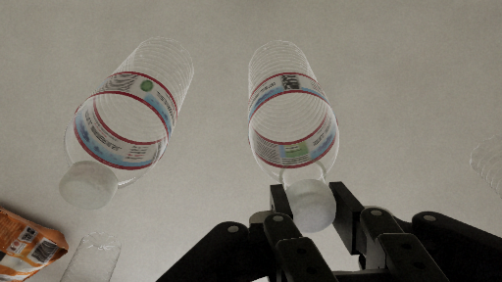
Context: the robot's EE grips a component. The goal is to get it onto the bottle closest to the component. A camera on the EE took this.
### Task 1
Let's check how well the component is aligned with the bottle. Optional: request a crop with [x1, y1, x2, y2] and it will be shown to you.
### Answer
[250, 160, 350, 260]
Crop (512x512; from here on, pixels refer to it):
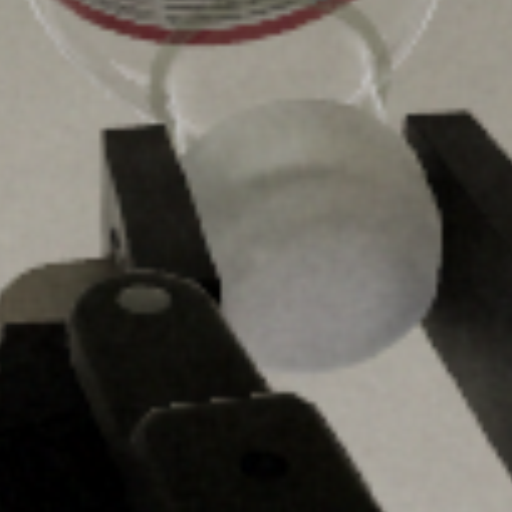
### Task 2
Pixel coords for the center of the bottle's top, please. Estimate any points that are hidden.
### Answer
x=283, y=146
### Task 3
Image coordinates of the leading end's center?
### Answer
x=290, y=207
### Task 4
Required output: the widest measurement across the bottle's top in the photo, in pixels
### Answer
208 px
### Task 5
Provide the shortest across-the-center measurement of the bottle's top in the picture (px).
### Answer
148 px
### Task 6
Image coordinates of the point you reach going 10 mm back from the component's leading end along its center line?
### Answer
x=310, y=268
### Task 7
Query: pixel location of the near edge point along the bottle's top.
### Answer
x=265, y=70
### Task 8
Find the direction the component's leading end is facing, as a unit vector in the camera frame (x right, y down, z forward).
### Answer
[-0.04, -0.44, 0.90]
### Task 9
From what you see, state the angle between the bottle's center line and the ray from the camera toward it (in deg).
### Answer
44 degrees
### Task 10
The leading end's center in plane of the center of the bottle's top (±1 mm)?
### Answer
No
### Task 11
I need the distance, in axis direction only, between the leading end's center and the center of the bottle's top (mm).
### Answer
7 mm
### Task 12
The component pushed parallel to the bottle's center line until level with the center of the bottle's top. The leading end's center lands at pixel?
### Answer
x=279, y=161
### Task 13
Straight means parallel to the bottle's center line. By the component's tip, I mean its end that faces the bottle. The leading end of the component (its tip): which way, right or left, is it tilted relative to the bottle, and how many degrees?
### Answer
Left, 3°
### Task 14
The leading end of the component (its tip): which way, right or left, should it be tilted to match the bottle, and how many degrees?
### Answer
Right, 3°
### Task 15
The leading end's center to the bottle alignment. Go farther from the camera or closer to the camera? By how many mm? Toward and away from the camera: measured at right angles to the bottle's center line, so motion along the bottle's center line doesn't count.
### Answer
Closer, 2 mm
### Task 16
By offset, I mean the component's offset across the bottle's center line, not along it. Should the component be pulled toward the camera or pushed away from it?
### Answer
pulled
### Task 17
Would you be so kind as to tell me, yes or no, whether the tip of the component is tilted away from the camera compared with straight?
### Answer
Yes
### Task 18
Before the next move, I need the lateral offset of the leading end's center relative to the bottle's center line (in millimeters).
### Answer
2 mm
